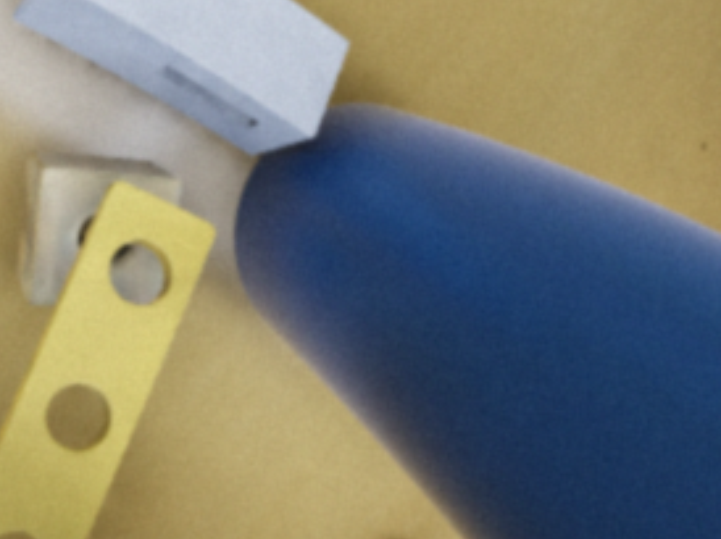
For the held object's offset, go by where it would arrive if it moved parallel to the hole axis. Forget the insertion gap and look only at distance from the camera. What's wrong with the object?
Too close to the camera.
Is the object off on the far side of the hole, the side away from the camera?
No
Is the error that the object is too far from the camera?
No
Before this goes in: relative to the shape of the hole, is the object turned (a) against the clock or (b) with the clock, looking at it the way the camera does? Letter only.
a
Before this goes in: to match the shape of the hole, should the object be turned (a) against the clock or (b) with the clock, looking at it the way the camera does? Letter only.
b
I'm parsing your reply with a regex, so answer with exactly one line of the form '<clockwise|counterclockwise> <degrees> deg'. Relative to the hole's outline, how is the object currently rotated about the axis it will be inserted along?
counterclockwise 7 deg
